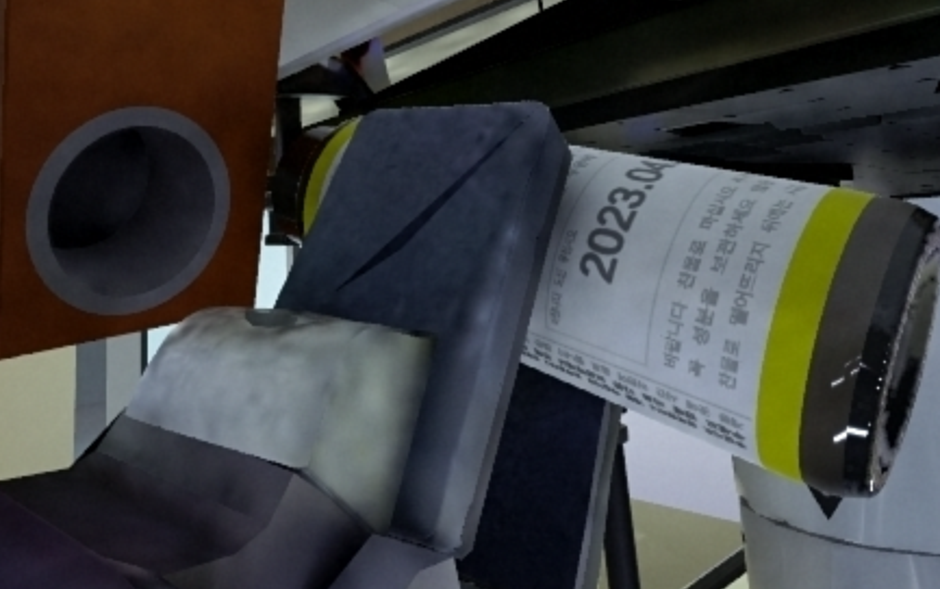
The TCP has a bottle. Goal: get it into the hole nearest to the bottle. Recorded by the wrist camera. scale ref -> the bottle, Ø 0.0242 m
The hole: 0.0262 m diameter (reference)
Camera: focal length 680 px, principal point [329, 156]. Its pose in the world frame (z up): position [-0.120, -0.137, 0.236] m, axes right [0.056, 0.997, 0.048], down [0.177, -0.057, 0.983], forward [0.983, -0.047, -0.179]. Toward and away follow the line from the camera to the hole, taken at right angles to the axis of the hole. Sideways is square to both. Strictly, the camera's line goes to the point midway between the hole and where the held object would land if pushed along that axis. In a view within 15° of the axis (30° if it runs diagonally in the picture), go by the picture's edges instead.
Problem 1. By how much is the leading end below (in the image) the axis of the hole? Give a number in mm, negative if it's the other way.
-15
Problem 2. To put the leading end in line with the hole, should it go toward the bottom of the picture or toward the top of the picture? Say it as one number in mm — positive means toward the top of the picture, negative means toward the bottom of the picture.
-15
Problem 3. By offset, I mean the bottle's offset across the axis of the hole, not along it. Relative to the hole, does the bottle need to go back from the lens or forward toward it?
Forward toward the lens, 17 mm.
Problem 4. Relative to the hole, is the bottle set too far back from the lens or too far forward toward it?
Too far back from the lens, 17 mm.
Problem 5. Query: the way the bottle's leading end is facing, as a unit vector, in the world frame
[0.66, -0.69, -0.32]
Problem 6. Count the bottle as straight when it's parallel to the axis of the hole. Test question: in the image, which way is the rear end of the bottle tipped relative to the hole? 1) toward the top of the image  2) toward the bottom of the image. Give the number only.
1
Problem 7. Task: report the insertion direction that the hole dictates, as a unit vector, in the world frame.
[0.66, -0.66, -0.36]
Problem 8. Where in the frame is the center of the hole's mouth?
[138, 212]
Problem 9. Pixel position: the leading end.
[319, 186]
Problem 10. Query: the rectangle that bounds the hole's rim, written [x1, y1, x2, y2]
[48, 125, 214, 296]
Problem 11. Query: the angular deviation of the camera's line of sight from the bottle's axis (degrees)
43 degrees
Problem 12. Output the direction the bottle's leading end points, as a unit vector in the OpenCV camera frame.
[-0.66, -0.16, 0.73]
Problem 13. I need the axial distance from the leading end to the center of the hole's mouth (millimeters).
15 mm
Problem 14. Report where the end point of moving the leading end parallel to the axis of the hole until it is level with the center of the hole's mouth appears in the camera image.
[264, 165]
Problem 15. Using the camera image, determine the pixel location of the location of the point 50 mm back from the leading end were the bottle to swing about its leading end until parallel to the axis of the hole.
[641, 304]
